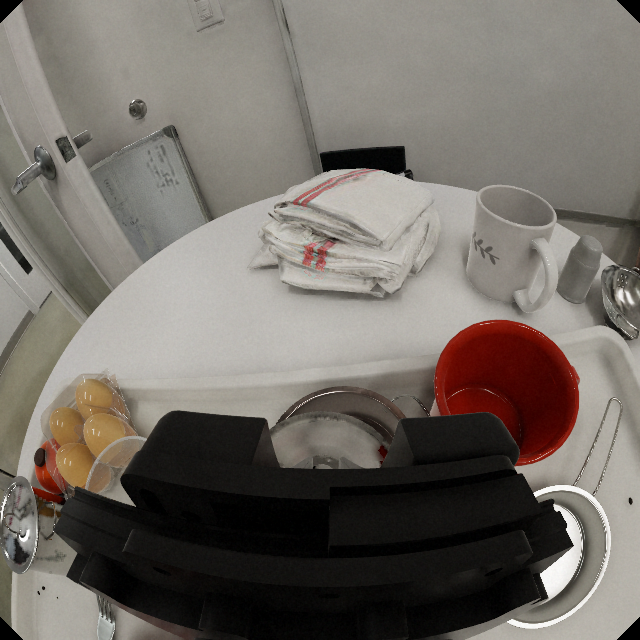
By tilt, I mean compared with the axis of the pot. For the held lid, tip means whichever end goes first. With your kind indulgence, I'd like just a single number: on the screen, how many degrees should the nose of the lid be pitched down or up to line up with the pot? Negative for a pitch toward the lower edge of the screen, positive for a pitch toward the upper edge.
+3°

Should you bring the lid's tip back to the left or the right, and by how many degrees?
The right, 10°

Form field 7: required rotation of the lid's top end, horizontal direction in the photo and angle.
Left, 10°

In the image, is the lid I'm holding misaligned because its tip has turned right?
No

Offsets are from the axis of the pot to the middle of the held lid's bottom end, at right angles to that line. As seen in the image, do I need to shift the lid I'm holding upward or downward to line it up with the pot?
upward

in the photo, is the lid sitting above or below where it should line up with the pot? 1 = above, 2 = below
2

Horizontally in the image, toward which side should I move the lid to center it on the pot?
The right.

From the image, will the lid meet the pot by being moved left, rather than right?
No

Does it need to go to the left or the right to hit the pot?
right
